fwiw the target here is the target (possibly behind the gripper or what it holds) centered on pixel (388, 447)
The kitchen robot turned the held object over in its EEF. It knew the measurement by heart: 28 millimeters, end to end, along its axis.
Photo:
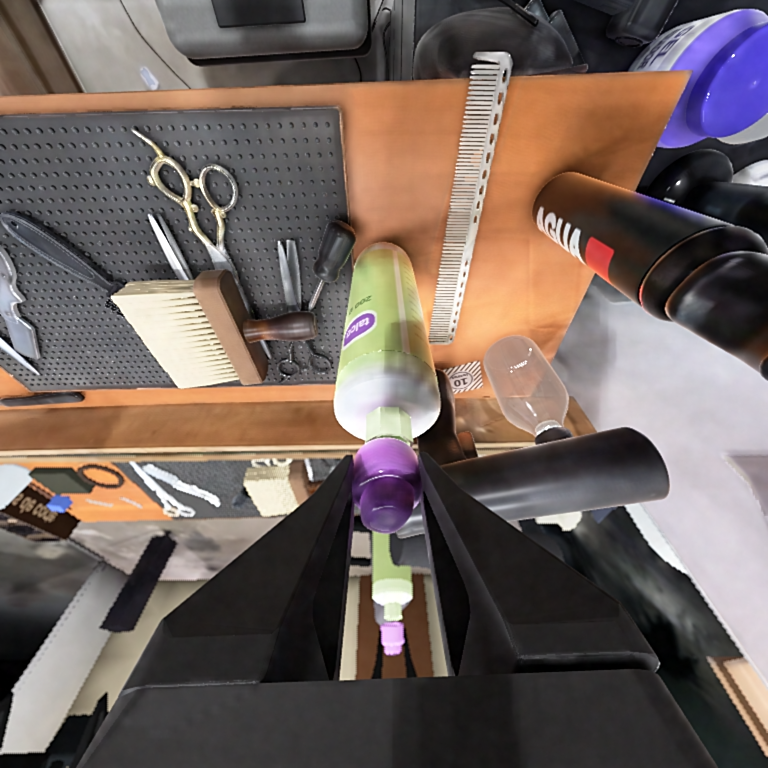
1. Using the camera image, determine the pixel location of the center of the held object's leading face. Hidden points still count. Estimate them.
(385, 462)
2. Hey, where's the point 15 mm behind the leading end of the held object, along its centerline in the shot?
(387, 489)
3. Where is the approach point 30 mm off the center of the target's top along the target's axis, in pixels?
(390, 517)
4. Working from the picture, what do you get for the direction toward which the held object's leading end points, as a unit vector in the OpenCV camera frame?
[-0.03, -0.45, 0.89]
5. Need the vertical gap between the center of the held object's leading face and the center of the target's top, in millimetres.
6
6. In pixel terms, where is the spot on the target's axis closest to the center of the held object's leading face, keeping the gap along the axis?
(389, 460)
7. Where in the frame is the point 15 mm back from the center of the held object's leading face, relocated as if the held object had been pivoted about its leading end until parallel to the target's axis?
(386, 496)
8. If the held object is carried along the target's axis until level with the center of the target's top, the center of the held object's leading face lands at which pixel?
(385, 450)
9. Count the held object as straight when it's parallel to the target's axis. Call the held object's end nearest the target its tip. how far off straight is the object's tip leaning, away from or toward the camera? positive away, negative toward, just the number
+17°
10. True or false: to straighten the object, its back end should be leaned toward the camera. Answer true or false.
false
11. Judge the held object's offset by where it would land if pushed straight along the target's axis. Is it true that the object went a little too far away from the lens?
Yes
